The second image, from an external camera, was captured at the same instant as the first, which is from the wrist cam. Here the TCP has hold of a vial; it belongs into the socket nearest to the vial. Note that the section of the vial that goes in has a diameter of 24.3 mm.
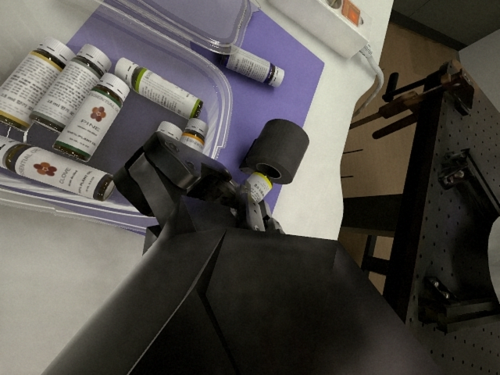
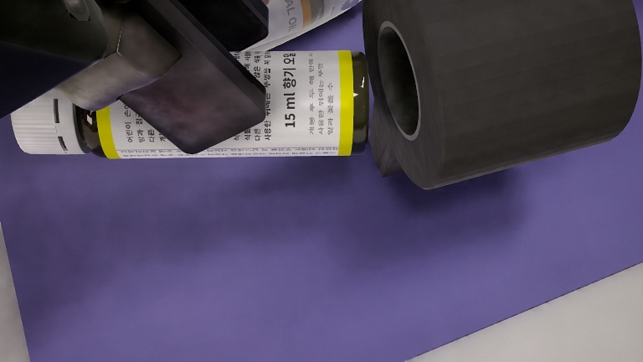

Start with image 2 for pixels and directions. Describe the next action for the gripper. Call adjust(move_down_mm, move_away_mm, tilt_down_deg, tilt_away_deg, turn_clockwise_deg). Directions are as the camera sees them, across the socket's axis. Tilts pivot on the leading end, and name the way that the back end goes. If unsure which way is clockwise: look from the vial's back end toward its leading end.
adjust(-3.0, -2.1, 13, -8, 0)
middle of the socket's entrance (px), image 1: [268, 171]
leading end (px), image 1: [263, 178]
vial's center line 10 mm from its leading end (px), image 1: [258, 185]
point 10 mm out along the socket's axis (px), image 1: [264, 179]
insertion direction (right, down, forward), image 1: [0.44, -0.85, 0.29]
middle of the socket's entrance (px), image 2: [398, 81]
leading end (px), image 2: [365, 103]
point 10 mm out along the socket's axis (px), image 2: [356, 91]
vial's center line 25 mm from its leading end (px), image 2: [256, 103]
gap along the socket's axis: 8 mm
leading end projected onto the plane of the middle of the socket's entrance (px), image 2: [398, 95]
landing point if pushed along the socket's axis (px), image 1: [267, 172]
